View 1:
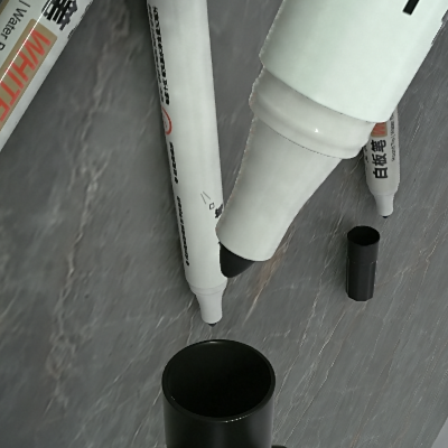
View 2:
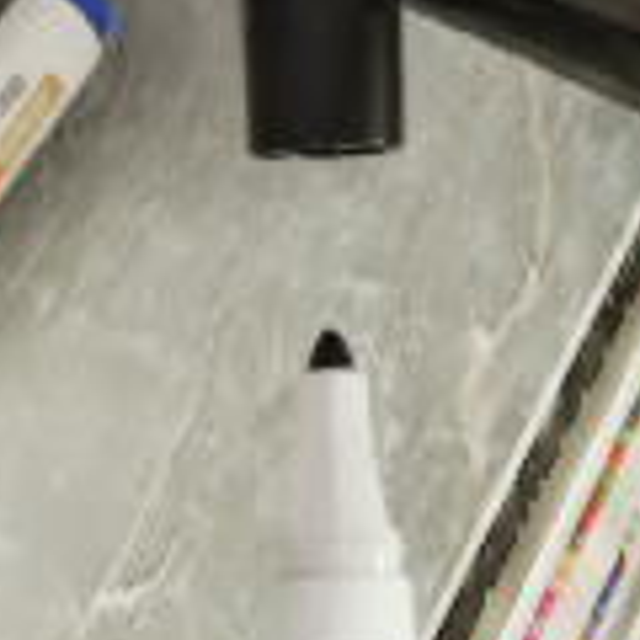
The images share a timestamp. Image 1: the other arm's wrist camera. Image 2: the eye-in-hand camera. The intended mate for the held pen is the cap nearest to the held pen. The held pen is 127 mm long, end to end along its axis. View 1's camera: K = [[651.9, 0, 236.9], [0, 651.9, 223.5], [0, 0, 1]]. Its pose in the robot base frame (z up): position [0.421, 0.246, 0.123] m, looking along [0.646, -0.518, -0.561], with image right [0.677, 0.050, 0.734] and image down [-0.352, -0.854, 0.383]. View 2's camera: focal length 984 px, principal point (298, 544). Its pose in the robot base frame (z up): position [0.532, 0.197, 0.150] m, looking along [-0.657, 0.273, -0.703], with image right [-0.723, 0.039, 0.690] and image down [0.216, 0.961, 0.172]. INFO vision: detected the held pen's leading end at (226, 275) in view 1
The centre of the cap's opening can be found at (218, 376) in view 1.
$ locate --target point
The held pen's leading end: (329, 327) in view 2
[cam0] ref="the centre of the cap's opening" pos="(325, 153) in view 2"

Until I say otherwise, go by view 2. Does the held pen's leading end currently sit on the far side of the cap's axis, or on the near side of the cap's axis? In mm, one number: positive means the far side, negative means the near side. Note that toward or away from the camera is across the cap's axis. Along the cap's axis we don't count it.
-1
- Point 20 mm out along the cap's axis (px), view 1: (218, 240)
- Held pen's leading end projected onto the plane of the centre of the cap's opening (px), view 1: (225, 375)
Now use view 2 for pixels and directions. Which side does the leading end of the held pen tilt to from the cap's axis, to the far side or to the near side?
Far side
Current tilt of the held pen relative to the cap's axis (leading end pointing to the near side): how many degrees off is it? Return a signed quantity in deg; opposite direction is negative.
-23
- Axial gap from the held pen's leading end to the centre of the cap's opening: 15 mm
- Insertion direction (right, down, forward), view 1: [-0.01, 0.85, 0.52]
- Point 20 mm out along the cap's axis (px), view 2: (333, 377)
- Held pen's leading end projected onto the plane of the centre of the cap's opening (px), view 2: (323, 152)
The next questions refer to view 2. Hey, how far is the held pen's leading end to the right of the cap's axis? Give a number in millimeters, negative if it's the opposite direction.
0
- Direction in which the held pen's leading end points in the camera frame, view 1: [-0.40, 0.79, 0.46]
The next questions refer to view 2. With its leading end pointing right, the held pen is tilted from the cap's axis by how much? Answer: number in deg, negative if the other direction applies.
0
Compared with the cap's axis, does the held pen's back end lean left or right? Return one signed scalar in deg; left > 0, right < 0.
0
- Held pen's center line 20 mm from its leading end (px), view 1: (306, 119)
